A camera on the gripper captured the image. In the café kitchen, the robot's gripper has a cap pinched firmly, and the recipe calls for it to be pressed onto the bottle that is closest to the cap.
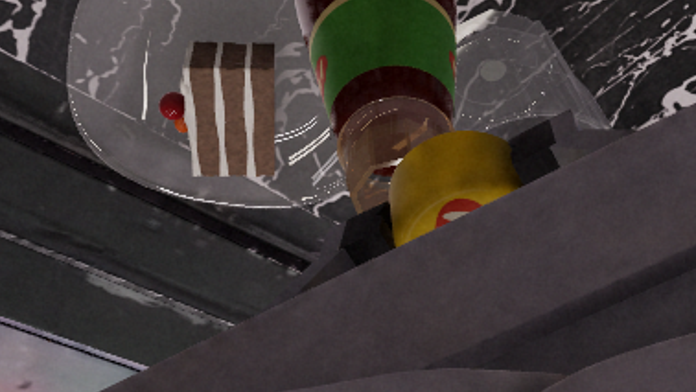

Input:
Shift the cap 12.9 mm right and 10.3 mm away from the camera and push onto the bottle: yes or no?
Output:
No. That move goes the wrong way. Swing the cap's back end 4.8° away from the camera, pivoting on its leading end. Move the cap 12.9 mm left and 10.3 mm away from the camera. Then slide it straight on.
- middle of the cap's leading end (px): (459, 187)
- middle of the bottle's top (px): (404, 196)
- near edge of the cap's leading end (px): (451, 130)
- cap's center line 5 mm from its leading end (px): (463, 202)
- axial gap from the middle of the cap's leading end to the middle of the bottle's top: 10.9 mm
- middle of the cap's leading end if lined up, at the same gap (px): (408, 229)
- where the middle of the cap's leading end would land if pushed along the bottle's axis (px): (452, 155)
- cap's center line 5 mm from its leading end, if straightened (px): (463, 203)
